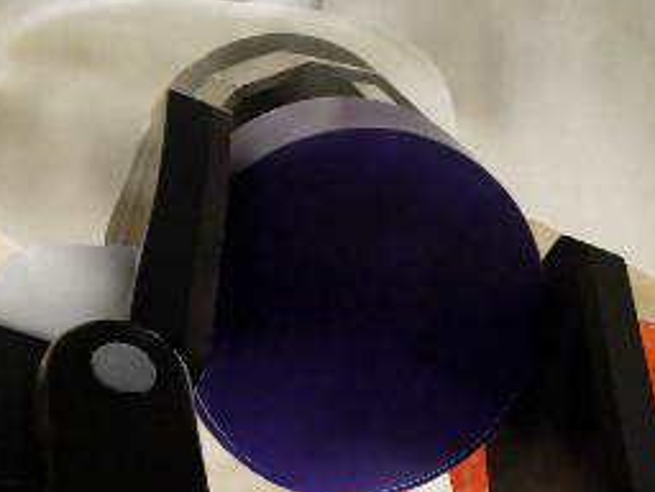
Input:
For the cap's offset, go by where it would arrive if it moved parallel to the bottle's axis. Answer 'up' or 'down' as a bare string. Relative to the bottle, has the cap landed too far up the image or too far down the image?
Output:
down

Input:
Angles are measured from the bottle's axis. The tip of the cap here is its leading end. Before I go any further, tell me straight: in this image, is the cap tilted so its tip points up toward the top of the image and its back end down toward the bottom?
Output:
Yes

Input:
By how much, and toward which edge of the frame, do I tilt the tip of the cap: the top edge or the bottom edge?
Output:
2° toward the bottom edge

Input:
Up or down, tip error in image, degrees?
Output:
Up 2°

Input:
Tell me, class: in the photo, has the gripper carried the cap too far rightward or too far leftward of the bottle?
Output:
It has carried it too far leftward.

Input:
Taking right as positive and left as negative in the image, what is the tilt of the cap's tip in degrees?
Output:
9°
